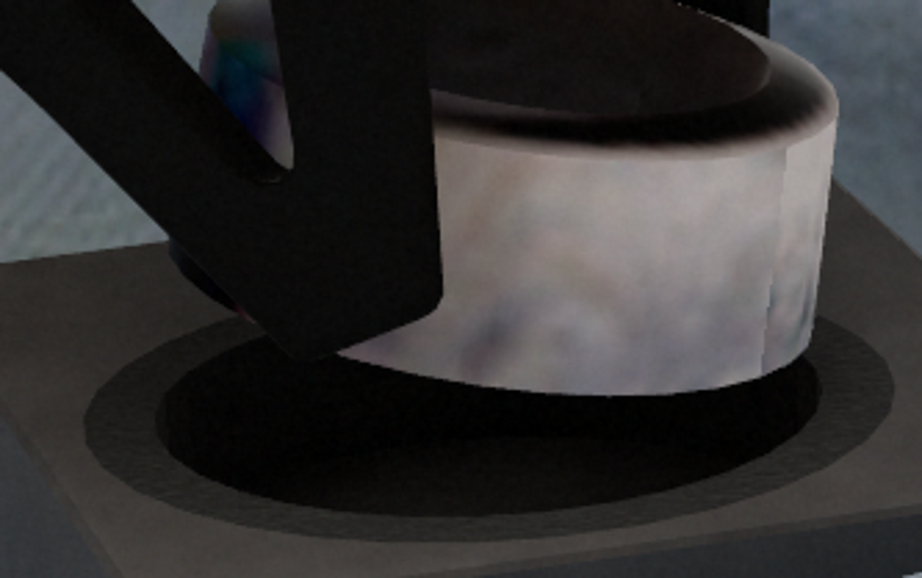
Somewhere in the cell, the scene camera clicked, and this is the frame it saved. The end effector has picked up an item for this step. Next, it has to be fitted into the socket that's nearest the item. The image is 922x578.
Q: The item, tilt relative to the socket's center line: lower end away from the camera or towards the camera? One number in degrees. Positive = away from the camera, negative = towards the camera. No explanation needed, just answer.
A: 0

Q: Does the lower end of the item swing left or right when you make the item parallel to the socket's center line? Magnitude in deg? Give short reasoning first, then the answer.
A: Lower end at (488, 280)
20 mm back along its center line: (523, 57)
If it were straight, that would be at (477, 55)
The difference has a component of 45.4 px right
At about 11.91 px/mm, that's 45.4 / 11.91 = 3.8 mm
Its top leans asin(3.8 / 20) = 11° that way, so its lower end points left
So: right, 11°

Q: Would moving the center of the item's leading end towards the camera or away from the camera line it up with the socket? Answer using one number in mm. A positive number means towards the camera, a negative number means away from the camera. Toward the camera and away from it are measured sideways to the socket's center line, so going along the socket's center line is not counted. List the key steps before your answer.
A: Lower end at (488, 280), socket at (486, 402)
Gap along the axis ≈ 8.0 mm
Pushed straight in, it lands at (493, 369)
Its miss has a component of 32.5 px away from the camera
Scale that way ≈ 3.82 px/mm
Offset = 32.5 / 3.82 = 8.5 mm
So: +8.5

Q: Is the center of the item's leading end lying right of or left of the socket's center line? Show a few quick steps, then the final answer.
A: Lower end at (488, 280), socket at (486, 402)
Gap along the axis ≈ 8.0 mm
Pushed straight in, it lands at (493, 369)
Its miss has a component of 8.7 px right
Scale that way ≈ 11.79 px/mm
Offset = 8.7 / 11.79 = 0.7 mm
So: right

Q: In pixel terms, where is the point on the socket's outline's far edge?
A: (480, 297)

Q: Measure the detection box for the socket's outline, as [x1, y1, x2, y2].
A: [155, 296, 819, 516]
